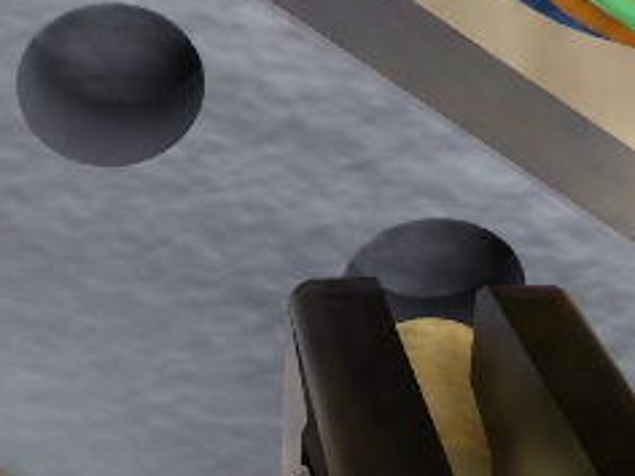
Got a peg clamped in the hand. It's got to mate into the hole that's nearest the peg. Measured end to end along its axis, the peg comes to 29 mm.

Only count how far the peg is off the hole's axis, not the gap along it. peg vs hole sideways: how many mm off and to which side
1.1 mm, left
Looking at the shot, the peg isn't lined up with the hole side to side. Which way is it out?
Left
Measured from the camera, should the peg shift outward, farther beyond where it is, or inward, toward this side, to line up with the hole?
Outward
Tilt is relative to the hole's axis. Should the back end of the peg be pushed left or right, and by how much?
Left, 3°
